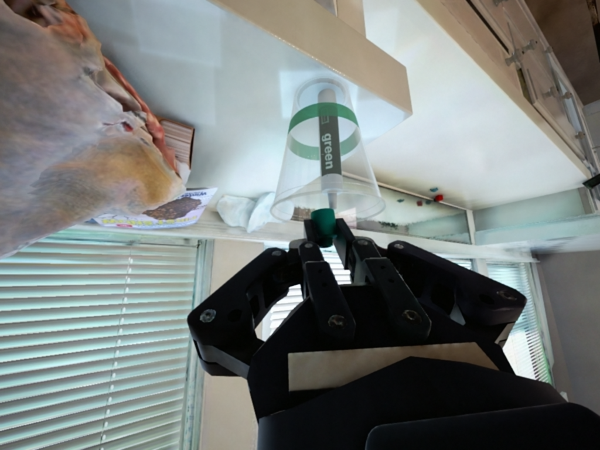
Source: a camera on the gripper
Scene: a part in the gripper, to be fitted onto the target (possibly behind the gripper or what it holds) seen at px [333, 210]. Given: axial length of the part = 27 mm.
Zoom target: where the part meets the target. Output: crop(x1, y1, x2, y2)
crop(270, 200, 370, 300)
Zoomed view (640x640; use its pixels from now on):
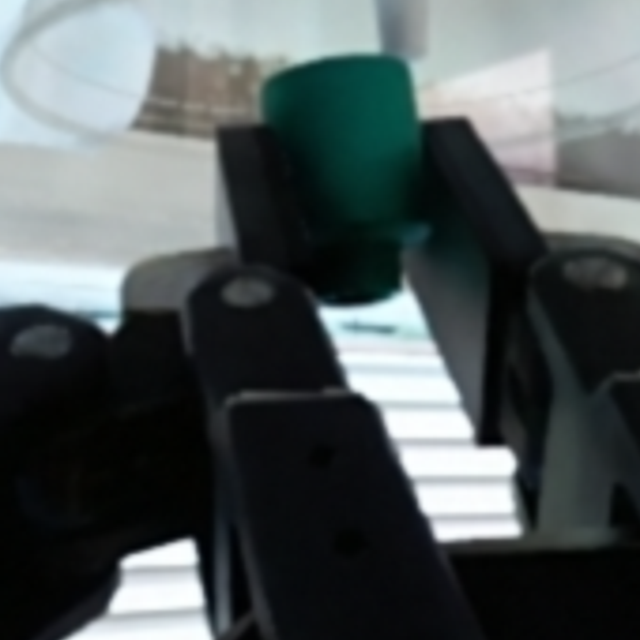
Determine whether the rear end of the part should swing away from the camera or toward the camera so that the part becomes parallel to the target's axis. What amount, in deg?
away, 4 degrees
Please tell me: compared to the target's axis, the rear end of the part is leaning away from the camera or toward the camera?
toward
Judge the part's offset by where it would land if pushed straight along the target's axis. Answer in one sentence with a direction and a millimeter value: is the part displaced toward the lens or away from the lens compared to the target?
It is displaced 7.8 mm toward the lens.
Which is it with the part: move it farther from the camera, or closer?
Move it farther from the camera, 7.8 mm.
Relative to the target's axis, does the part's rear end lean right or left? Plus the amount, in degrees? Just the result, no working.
right, 3 degrees
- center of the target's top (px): [405, 67]
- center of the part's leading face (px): [334, 77]
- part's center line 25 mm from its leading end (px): [355, 281]
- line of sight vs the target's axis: 73 degrees
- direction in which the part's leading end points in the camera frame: [-0.07, -0.95, 0.30]
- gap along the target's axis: 3.1 mm
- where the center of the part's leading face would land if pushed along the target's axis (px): [333, 52]
